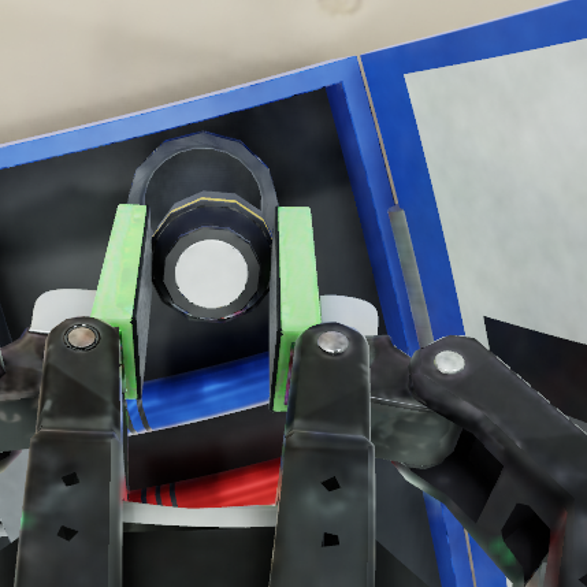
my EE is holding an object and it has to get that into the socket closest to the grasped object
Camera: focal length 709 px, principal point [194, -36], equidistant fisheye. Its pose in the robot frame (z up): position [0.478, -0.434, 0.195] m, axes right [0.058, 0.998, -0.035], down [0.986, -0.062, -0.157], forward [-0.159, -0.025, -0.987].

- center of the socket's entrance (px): [202, 207]
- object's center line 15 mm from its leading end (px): [212, 263]
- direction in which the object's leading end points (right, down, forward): [0.05, 0.17, 0.98]
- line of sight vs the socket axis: 10.7°
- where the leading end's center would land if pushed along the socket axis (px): [214, 236]
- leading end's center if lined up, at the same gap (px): [201, 217]
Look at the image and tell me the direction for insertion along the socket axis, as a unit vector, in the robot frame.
[0.00, 0.00, -1.00]
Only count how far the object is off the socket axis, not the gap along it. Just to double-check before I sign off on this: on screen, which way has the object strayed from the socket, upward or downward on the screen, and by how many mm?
Downward, 8 mm
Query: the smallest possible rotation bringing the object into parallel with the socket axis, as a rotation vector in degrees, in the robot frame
[-1, 1, 0]
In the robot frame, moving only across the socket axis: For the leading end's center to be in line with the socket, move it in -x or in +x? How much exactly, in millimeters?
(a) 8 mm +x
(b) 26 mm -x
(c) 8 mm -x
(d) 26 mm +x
c
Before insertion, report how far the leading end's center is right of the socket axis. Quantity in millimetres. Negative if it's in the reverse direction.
3
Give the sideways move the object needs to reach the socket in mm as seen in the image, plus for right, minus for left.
-3 mm
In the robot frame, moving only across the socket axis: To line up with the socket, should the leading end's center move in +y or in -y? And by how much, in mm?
3 mm -y
